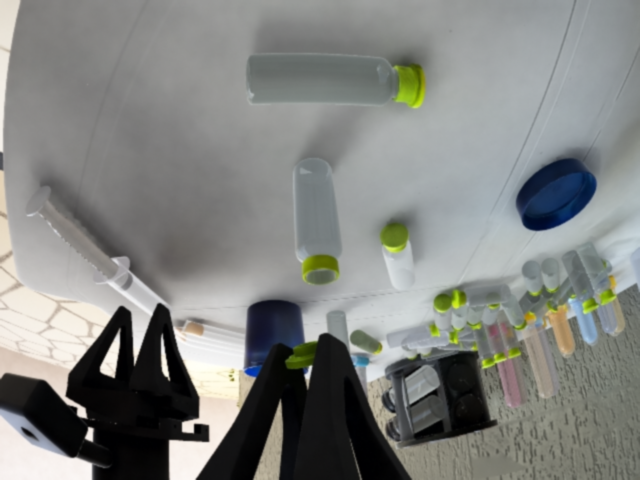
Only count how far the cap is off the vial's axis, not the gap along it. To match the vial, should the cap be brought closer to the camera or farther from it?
Closer

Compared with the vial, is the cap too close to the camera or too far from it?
Too far

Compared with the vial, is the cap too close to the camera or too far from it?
Too far

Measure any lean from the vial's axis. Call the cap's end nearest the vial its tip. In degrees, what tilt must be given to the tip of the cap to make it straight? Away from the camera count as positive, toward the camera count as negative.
+24°

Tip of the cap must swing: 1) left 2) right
2

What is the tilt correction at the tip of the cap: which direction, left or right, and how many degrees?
Right, 11°

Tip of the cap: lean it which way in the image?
Right

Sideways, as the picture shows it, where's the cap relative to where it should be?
Too far left
